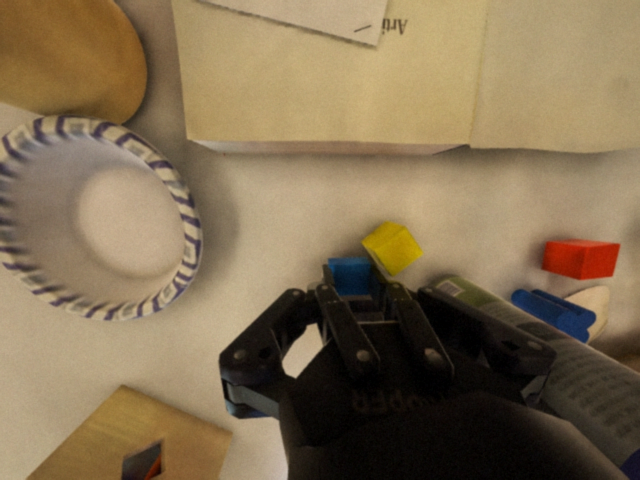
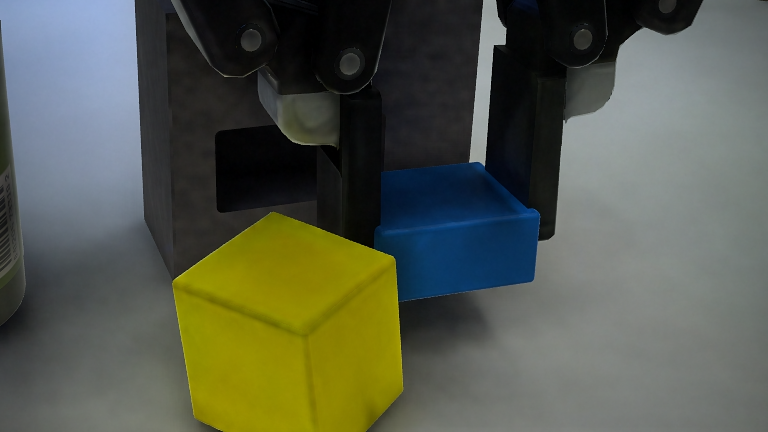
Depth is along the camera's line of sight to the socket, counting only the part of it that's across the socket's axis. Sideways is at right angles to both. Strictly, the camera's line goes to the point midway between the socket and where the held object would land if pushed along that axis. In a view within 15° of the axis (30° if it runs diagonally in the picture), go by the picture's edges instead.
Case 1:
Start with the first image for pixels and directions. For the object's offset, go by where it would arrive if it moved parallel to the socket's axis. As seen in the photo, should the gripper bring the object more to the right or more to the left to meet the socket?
It should bring it more to the right.
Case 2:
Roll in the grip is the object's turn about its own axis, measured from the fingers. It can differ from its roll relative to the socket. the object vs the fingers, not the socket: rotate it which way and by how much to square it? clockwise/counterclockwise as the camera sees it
counterclockwise, 2°
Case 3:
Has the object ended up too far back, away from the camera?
Yes
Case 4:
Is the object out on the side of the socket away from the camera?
Yes
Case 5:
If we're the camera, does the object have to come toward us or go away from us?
toward us
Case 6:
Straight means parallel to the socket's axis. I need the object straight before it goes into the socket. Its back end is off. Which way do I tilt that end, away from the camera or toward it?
Away from the camera.
